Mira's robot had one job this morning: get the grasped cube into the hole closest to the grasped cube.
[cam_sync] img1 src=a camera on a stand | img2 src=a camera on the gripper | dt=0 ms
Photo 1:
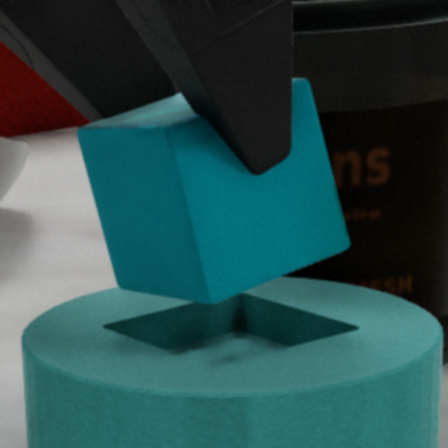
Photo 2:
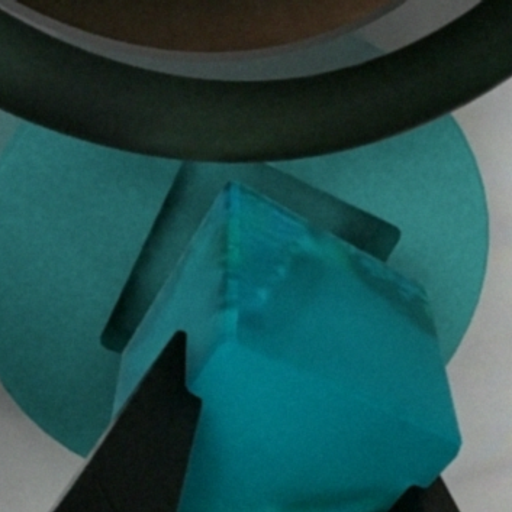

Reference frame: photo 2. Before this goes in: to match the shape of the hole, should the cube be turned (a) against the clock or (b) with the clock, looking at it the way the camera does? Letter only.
a
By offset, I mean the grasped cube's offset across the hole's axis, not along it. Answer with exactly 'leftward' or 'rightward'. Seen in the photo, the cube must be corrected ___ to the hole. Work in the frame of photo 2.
leftward
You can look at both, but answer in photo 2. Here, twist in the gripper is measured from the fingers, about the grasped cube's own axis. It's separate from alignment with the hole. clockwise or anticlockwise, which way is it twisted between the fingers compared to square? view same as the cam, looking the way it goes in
clockwise
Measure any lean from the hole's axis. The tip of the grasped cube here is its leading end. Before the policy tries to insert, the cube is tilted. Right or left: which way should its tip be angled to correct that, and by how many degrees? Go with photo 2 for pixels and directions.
Left, 11 degrees
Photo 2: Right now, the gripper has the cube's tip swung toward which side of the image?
Right
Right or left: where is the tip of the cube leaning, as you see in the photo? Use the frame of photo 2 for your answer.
right
